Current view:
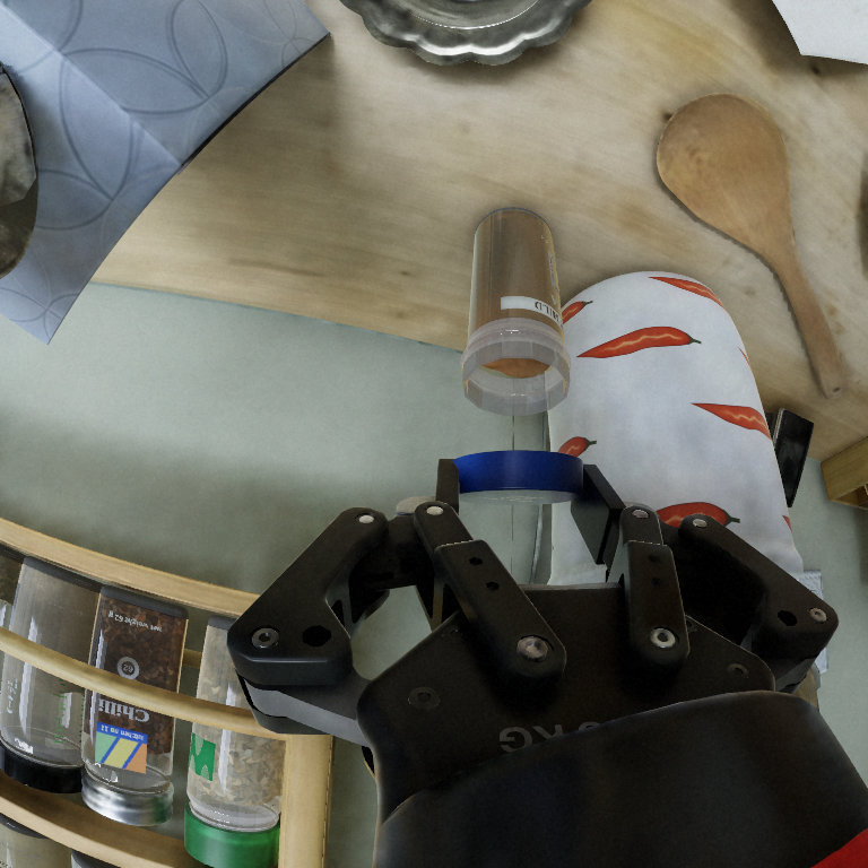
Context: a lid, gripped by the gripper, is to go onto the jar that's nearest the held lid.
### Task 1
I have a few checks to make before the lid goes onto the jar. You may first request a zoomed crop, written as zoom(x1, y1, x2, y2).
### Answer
zoom(400, 280, 630, 510)
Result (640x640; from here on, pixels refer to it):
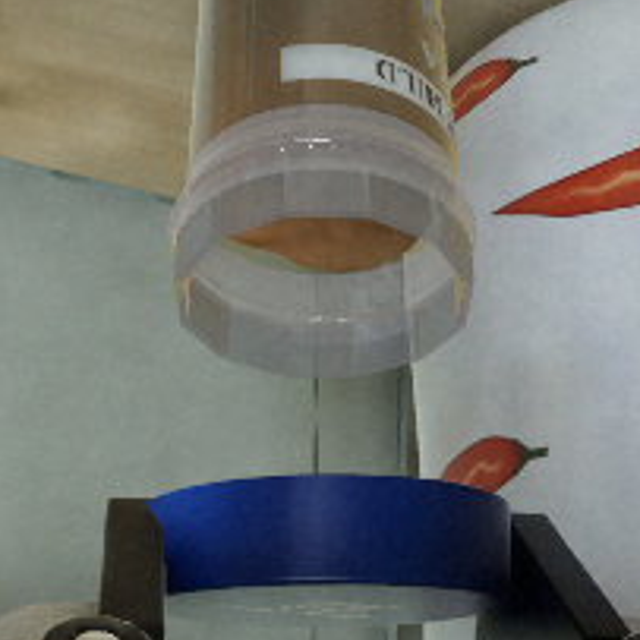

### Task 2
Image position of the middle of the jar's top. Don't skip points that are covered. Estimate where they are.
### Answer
[323, 302]

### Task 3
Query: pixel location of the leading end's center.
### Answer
[325, 514]

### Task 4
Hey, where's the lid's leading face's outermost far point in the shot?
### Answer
[324, 545]

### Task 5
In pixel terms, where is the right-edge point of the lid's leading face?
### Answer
[510, 511]

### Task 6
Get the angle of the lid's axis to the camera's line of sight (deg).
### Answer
79.0 degrees

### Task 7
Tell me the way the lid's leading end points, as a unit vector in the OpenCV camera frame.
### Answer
[0.03, -0.97, 0.26]

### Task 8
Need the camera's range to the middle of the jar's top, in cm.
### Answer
18.3 cm

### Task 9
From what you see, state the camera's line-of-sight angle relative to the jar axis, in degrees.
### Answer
56.1 degrees

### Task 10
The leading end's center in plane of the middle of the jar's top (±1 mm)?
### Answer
no

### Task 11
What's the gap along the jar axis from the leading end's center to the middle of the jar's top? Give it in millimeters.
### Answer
32.6 mm

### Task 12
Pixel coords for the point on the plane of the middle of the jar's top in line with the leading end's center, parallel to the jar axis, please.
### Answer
[324, 312]

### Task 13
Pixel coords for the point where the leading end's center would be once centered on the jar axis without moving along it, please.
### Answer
[324, 506]

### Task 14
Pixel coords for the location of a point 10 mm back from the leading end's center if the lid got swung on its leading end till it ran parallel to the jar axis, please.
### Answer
[324, 583]

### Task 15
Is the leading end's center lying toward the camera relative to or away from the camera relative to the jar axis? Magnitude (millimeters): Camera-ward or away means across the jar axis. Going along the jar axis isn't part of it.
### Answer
away, 2.5 mm

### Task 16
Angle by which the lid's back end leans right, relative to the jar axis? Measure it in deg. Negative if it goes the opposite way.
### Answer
0.9

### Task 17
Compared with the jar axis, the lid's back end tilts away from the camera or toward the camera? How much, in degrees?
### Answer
away, 13.1 degrees

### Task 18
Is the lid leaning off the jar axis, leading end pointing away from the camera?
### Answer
no
